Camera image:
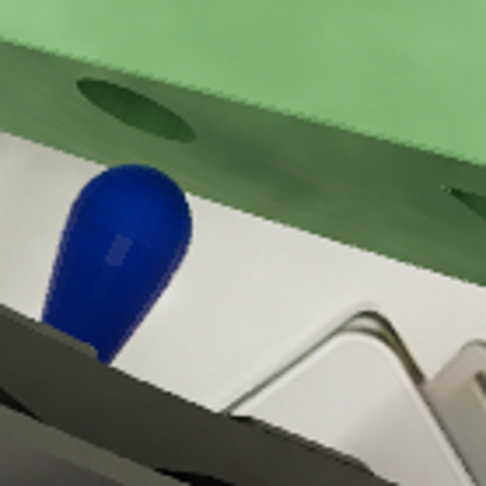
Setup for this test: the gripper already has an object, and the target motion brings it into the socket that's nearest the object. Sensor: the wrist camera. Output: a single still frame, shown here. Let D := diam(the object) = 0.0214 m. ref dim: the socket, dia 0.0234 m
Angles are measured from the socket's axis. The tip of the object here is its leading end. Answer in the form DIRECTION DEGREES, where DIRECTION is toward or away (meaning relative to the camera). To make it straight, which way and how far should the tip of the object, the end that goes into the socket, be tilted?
away 15
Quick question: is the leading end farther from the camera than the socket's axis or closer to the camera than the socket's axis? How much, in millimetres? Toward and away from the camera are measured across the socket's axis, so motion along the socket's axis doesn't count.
Unclear from this view: somewhere between 15 mm closer and 4 mm closer. I'd look again from closer, or from another side.
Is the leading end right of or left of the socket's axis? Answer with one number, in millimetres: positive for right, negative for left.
8
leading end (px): (157, 169)
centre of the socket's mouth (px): (135, 111)
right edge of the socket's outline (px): (196, 139)
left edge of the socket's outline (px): (76, 83)
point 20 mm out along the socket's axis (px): (87, 212)
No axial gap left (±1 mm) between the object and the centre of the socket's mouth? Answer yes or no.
no
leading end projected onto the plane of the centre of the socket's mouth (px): (179, 122)
